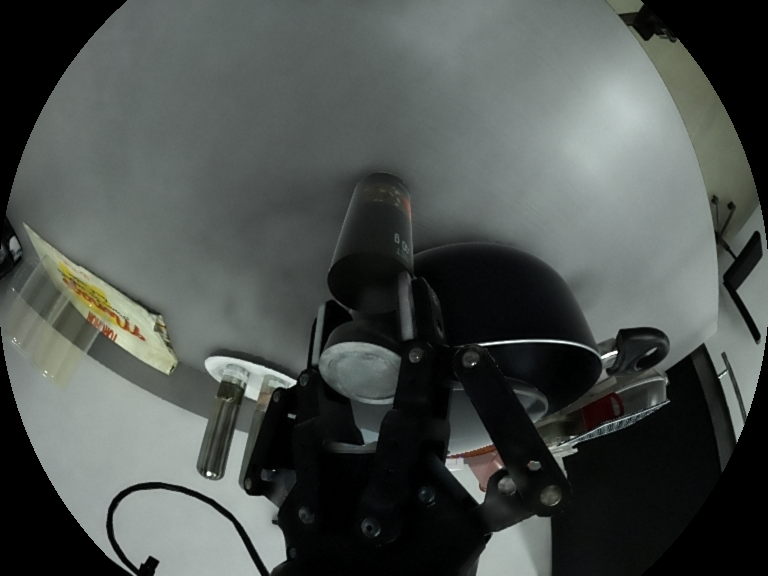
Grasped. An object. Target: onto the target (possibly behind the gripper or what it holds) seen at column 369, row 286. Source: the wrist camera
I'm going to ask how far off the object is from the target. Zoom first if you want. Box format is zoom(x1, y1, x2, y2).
zoom(270, 200, 500, 430)
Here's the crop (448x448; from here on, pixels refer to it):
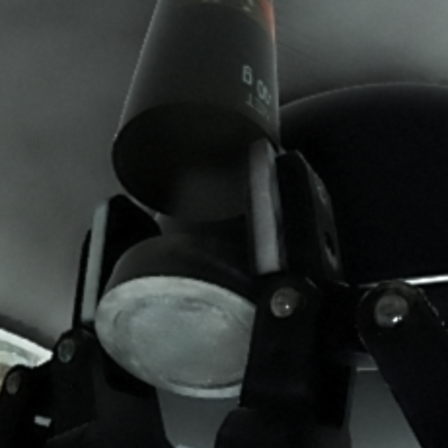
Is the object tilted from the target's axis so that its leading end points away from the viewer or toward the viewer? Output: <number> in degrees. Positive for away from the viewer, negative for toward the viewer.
11
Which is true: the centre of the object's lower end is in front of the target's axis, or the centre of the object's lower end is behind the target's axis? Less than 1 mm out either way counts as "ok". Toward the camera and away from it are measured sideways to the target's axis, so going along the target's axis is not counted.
behind
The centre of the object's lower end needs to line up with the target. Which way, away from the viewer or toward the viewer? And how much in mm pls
14.0 mm toward
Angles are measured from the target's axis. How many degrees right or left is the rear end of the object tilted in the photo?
8° left.
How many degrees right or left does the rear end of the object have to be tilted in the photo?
8° right.
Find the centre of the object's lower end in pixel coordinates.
[198, 302]
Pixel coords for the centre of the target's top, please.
[194, 167]
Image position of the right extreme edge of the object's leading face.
[288, 320]
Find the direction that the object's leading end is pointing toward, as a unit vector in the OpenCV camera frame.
[0.17, -0.56, 0.81]
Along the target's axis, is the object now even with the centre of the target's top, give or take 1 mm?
no
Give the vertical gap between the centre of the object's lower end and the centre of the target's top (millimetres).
27.7
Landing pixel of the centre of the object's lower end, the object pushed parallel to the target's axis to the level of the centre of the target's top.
[207, 207]
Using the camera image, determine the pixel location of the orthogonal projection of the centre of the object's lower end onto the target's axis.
[181, 267]
